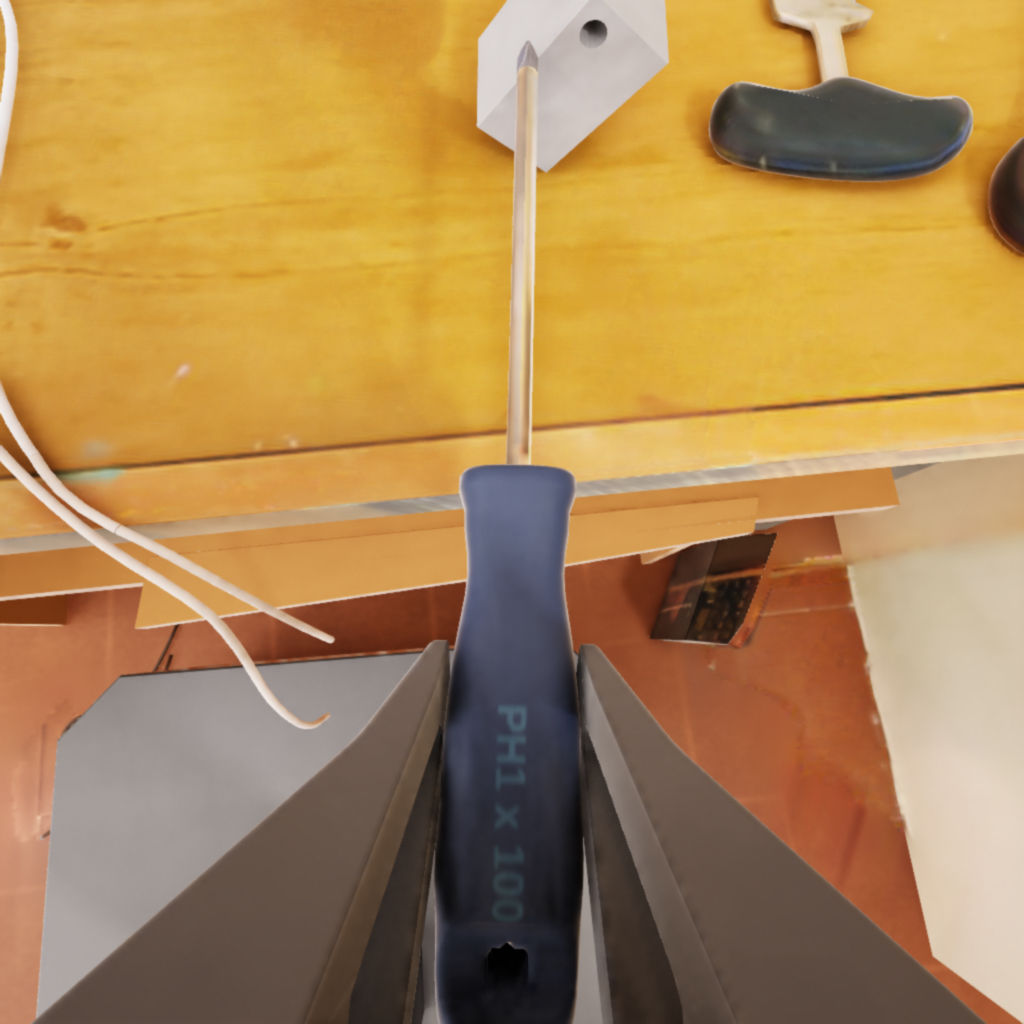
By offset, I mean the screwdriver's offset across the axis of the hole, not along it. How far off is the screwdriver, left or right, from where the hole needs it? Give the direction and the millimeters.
15 mm left
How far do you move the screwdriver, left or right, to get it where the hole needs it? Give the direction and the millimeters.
15 mm right
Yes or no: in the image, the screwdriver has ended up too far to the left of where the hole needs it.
Yes
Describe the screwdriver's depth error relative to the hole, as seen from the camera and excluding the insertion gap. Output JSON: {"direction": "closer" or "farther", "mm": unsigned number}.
{"direction": "closer", "mm": 2}
